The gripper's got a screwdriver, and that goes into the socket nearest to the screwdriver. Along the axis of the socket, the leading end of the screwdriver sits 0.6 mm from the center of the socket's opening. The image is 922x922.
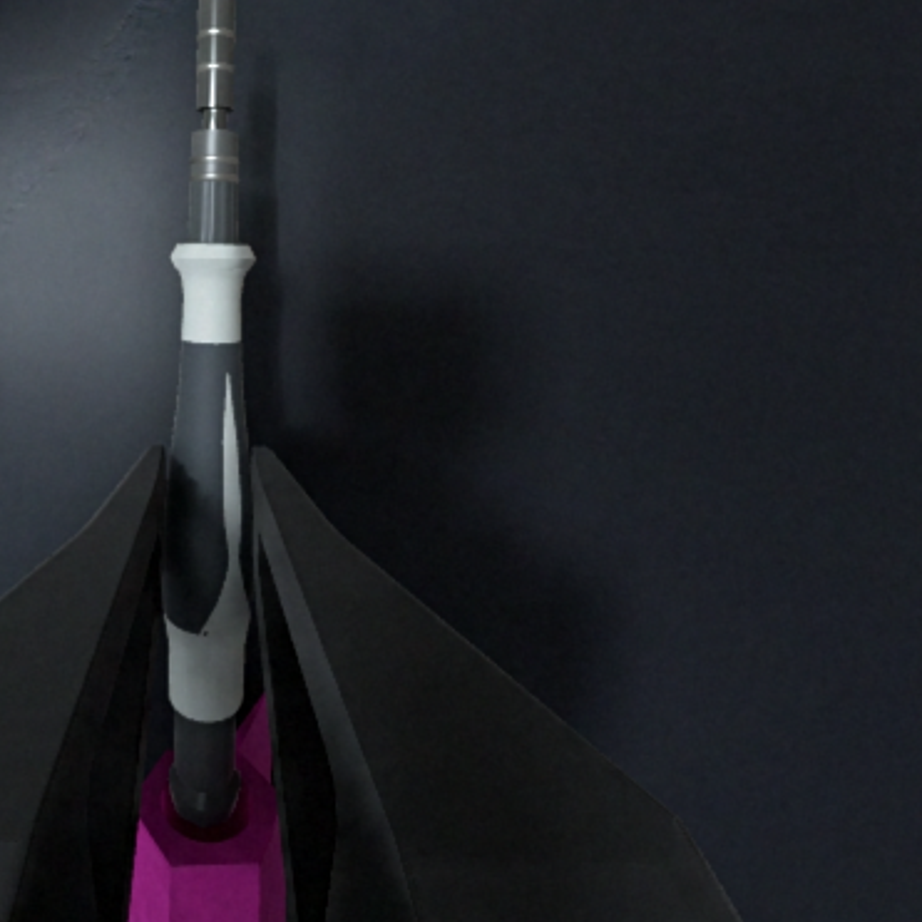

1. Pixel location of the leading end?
(204, 795)
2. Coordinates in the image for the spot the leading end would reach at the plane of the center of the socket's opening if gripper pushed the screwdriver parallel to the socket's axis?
(204, 799)
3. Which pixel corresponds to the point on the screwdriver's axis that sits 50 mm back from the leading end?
(208, 521)
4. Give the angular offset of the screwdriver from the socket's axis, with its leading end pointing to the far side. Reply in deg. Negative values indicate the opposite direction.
4
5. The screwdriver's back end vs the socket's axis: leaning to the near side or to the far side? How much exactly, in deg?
near side, 4°
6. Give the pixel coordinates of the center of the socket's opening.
(207, 800)
